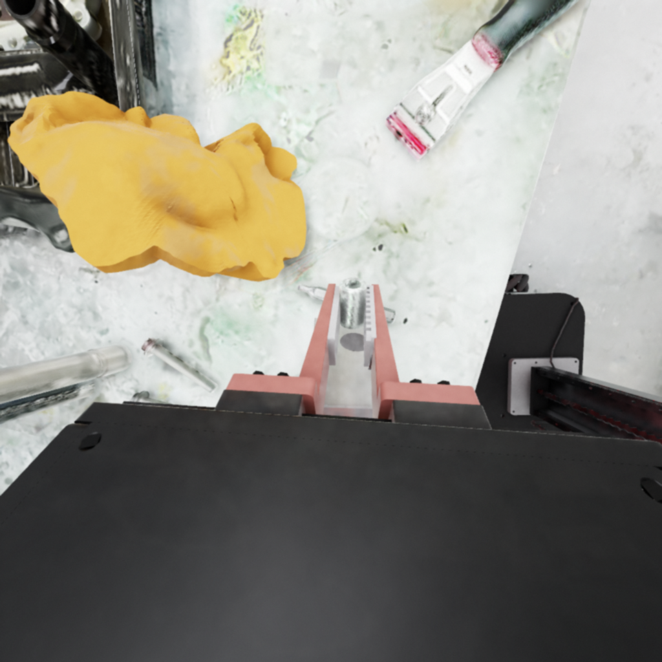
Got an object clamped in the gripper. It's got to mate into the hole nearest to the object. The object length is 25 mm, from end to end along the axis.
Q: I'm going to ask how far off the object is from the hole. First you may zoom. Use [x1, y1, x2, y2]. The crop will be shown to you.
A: [290, 250, 410, 370]
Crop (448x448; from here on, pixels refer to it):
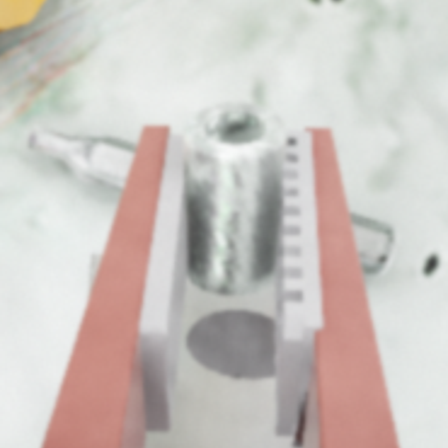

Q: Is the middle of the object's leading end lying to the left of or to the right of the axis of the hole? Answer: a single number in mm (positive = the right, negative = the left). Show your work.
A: Leading end at (232, 269), hole at (242, 344)
Gap along the axis ≈ 16.4 mm
Pushed straight in, it lands at (220, 353)
Its miss has a component of 20.9 px to the left
Scale that way ≈ 6.2 px/mm
Offset = 20.9 / 6.2 = 3.4 mm
Answer: -3.4

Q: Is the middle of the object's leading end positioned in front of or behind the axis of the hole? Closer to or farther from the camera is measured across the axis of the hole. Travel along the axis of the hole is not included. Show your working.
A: Leading end at (232, 269), hole at (242, 344)
Gap along the axis ≈ 16.4 mm
Pushed straight in, it lands at (220, 353)
Its miss has a component of 11.4 px toward the viewer
Scale that way ≈ 3.95 px/mm
Offset = 11.4 / 3.95 = 2.9 mm
Answer: In front

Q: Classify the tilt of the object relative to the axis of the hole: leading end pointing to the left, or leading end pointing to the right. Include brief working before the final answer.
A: Leading end at (232, 269)
20 mm back along its center line: (234, 160)
If it were straight, that would be at (248, 151)
The difference has a component of 12.6 px to the left
At about 7.37 px/mm, that's 12.6 / 7.37 = 1.7 mm
Its tail end leans asin(1.7 / 20) = 5° that way, so its leading end points to the right
Answer: Right

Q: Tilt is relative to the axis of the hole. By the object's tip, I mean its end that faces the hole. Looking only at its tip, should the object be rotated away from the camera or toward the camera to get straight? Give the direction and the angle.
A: Toward the camera, 8°

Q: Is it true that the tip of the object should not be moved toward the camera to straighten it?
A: No
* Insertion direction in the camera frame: [-0.06, 0.79, 0.61]
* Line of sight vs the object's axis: 48 deg
